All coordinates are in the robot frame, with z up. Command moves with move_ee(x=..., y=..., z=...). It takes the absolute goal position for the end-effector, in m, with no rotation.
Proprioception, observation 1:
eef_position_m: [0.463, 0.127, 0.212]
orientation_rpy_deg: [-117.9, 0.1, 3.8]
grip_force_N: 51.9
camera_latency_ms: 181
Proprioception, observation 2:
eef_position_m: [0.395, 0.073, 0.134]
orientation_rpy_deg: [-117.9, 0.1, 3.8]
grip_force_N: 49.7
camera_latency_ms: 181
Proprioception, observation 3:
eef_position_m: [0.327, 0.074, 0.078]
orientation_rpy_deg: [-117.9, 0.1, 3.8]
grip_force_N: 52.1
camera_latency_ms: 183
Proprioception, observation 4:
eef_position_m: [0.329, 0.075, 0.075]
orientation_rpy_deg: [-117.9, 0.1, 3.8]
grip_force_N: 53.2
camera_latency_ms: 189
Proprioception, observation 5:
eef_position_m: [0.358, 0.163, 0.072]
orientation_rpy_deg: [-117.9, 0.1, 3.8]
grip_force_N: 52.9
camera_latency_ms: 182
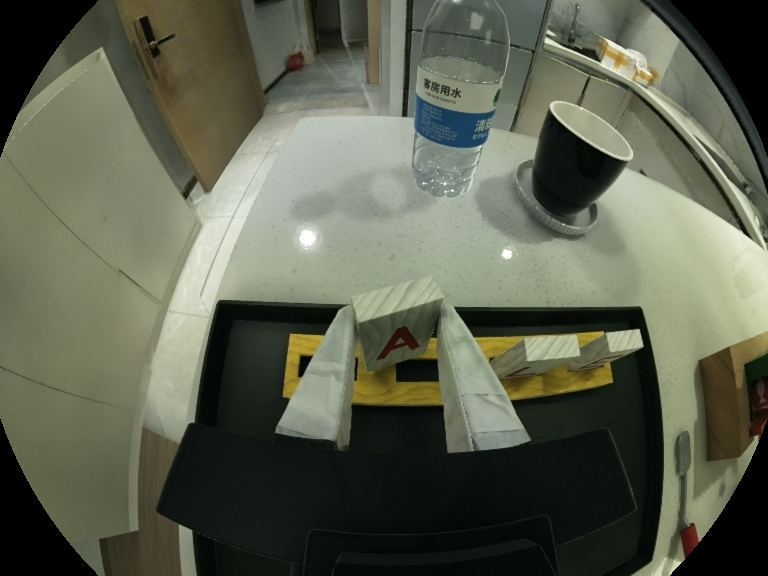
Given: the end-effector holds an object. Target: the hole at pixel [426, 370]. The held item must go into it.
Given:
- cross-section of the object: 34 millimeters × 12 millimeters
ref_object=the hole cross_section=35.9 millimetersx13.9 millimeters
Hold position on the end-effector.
move_ee(x=0.358, y=0.163, z=0.072)

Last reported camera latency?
182 ms
